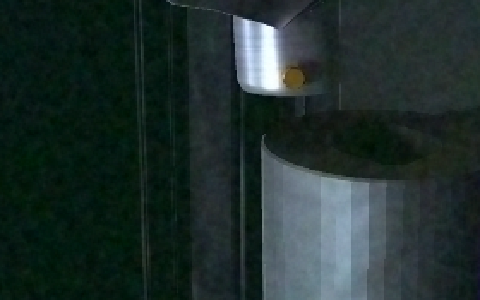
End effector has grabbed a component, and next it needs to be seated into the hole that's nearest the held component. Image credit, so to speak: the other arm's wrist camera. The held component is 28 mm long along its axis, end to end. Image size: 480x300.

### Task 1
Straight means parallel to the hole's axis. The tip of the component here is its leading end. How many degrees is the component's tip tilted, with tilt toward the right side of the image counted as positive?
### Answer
2.6°
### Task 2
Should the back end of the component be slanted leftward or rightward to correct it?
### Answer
It should be slanted rightward.
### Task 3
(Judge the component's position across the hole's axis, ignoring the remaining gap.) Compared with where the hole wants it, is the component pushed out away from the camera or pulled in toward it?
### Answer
Pushed out
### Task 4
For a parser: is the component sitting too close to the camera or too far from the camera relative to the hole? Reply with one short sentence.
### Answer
It is too far from the camera.
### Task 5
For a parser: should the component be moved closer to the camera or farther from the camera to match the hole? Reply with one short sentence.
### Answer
It should be moved closer to the camera.
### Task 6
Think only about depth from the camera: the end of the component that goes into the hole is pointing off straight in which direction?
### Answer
Toward the camera
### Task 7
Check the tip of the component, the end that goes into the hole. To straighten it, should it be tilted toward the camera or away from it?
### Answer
Away from it
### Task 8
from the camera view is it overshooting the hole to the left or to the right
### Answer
to the left
